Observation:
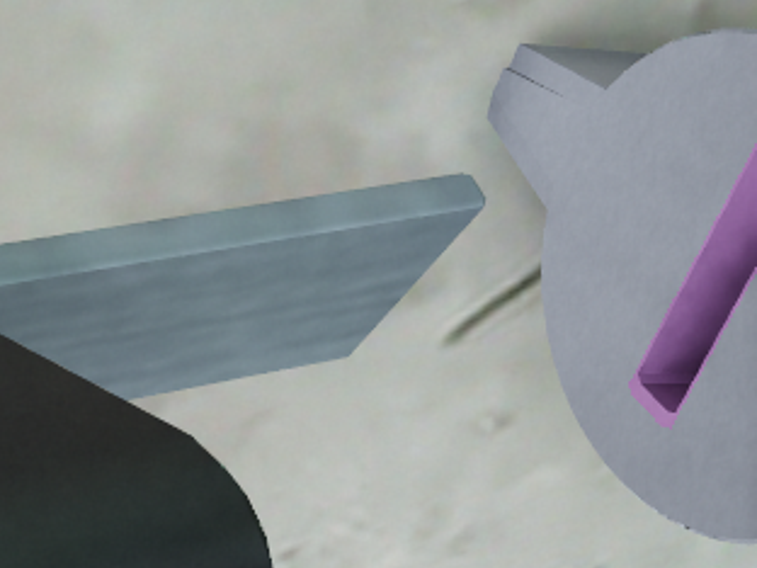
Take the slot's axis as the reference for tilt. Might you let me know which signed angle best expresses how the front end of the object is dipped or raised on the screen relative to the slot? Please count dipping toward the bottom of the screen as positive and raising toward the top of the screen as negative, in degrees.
-9°
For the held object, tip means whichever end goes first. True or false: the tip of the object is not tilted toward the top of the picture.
False
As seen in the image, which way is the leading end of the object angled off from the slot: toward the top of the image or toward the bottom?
top
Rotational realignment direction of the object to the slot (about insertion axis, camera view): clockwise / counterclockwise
counterclockwise
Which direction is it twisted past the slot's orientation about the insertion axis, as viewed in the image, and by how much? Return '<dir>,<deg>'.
clockwise,21
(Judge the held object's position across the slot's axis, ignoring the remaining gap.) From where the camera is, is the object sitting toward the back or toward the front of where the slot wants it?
front
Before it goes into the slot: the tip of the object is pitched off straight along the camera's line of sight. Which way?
Away from the lens
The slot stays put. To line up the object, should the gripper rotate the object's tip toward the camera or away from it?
Rotate the tip 2° toward the camera.
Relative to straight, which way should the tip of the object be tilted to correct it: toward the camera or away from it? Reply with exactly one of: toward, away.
toward
